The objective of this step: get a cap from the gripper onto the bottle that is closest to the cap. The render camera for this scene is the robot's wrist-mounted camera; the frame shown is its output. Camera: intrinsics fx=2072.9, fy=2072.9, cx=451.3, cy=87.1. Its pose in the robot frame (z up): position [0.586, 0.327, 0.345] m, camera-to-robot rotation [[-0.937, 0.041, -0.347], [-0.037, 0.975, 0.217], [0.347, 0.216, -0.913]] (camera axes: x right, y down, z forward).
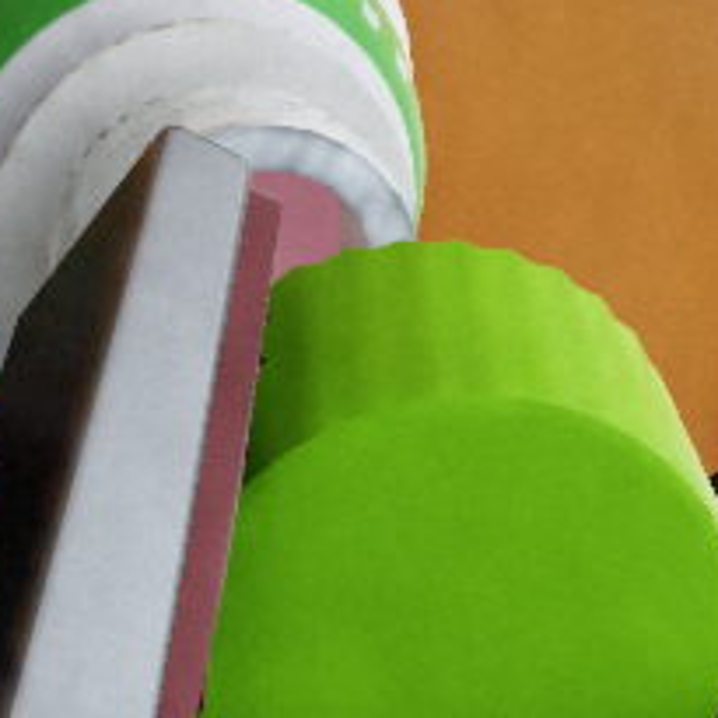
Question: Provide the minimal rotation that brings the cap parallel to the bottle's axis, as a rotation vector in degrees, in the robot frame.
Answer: [8, -11, 0]

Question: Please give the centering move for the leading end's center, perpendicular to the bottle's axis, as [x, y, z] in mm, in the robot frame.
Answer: [0.0, -0.8, 0.0]

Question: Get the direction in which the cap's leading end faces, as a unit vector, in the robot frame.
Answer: [-0.19, -0.13, -0.97]

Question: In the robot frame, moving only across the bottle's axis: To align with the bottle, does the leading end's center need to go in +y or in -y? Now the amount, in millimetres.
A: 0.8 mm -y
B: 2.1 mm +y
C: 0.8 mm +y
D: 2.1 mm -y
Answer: A

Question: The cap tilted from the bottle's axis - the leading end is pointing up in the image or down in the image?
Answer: Up

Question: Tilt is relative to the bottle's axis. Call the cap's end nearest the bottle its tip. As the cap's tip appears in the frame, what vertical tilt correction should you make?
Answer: Tip tilted down

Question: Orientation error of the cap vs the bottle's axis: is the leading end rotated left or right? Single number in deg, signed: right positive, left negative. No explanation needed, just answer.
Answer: 11

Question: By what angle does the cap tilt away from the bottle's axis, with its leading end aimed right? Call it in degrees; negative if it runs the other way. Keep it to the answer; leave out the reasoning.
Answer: 11

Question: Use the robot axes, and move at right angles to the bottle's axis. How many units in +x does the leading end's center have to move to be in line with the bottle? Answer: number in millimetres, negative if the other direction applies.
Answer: 0.0

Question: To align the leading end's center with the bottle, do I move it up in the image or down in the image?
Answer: Up
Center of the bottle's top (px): (257, 295)
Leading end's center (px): (408, 489)
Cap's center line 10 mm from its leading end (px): (435, 589)
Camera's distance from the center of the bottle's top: 15.0 cm
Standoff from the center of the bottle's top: 33.4 mm
